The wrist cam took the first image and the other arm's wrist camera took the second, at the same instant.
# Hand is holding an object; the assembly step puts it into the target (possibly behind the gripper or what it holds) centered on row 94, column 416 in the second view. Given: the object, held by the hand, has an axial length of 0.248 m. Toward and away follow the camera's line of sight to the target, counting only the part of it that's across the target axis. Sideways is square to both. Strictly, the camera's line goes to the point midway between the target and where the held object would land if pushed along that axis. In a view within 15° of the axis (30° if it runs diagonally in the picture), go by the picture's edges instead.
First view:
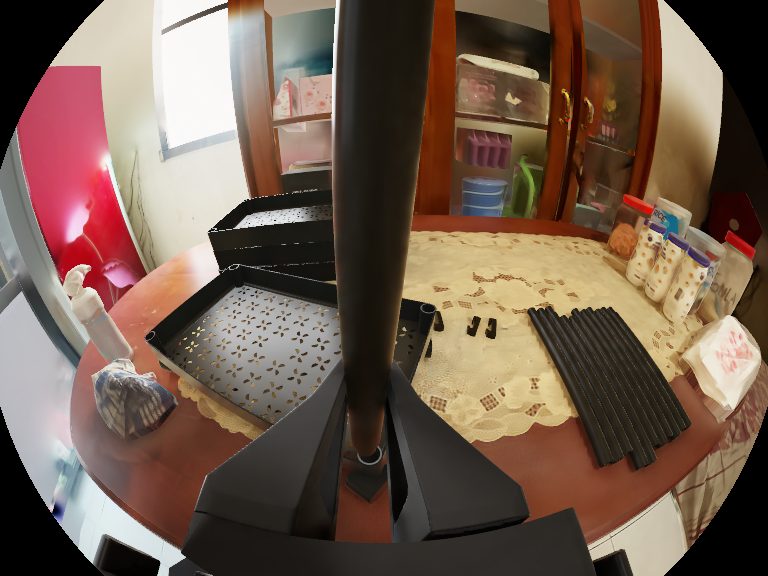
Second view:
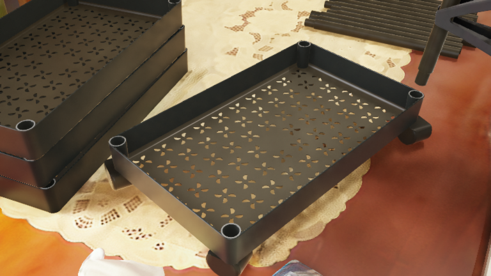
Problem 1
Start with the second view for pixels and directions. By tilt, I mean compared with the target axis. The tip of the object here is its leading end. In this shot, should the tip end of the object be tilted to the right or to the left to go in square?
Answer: It should be tilted to the right.

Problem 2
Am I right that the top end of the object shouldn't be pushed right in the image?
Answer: Yes

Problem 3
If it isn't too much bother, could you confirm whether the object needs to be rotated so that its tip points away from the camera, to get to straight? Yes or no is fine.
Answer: Yes

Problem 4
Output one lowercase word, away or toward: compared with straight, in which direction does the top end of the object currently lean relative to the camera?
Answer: away

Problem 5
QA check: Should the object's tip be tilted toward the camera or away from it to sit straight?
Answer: The tip should be tilted 4.0° away from the camera.

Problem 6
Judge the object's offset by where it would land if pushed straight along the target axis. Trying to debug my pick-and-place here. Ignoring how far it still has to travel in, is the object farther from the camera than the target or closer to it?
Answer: Closer

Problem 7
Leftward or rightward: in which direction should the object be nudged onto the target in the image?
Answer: Leftward
